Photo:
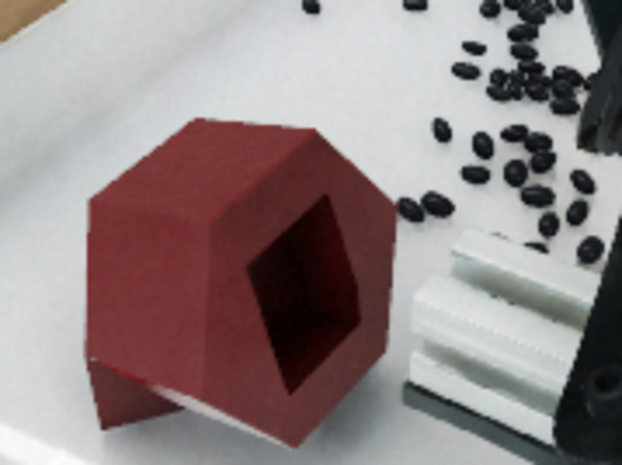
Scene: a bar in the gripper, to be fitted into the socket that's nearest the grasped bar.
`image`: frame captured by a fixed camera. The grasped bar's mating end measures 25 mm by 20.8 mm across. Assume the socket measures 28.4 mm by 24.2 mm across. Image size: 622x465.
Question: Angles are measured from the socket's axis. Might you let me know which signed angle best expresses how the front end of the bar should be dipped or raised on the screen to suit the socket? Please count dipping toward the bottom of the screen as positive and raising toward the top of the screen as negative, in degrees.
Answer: +9°
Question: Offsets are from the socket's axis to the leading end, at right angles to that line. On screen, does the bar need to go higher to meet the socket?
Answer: No
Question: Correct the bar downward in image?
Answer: Yes
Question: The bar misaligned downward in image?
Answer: No
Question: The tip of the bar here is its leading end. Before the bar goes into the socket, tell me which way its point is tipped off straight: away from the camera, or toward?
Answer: Toward
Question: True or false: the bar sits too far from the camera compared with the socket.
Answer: True
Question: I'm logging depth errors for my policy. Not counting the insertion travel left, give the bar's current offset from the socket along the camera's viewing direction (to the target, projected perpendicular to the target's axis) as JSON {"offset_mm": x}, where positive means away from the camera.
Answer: {"offset_mm": 3.2}
